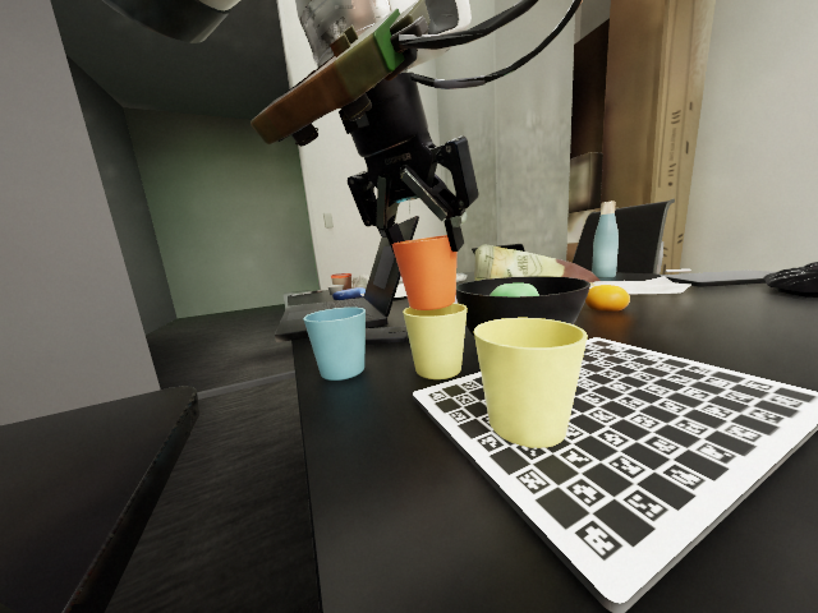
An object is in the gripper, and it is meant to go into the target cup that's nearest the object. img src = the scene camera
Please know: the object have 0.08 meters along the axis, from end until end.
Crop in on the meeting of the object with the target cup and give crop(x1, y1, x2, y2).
crop(370, 230, 500, 360)
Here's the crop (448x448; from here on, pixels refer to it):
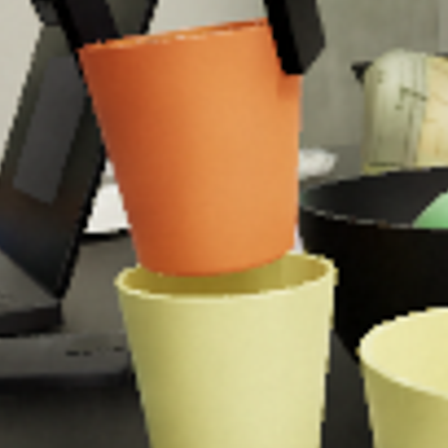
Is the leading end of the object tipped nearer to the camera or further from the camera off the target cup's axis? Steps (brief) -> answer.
If it were straight, the object would be seen about 79° from end-on
It's seen about 75° from end-on
Its rear end leans 79 - 75 = 4° nearer to the camera, so its leading end points further from the camera
Final answer: Further
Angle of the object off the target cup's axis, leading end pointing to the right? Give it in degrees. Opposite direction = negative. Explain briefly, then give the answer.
Leading end at [216, 254]
50 mm back along its center line: [199, 119]
If it were straight, that would be at [208, 117]
The difference has a component of 8.3 px to the left
At about 2.82 px/mm, that's 8.3 / 2.82 = 2.9 mm
Its rear end leans asin(2.9 / 50) = 3° that way, so its leading end points to the right
Final answer: 3
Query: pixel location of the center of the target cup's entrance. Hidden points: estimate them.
[224, 272]
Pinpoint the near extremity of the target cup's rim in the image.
[226, 296]
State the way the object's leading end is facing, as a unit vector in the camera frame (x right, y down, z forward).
[0.14, 0.95, 0.26]
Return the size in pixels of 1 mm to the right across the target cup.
2.8
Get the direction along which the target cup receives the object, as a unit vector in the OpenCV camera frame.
[0.08, 0.98, 0.20]
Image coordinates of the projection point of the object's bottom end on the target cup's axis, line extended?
[223, 260]
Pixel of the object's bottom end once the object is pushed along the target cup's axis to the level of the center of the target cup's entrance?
[217, 266]
